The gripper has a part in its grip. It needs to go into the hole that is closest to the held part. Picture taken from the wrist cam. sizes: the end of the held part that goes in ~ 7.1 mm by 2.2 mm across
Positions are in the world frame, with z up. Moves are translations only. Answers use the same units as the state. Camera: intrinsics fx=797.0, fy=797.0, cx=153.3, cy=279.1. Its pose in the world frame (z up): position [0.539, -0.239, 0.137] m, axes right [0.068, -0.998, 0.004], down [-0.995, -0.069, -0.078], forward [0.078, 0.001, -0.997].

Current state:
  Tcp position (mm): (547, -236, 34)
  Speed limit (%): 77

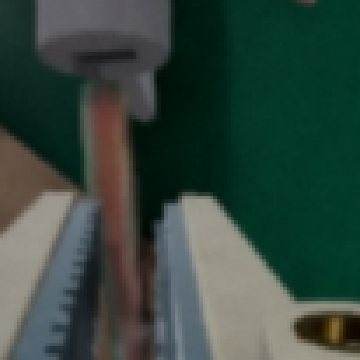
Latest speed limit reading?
77%
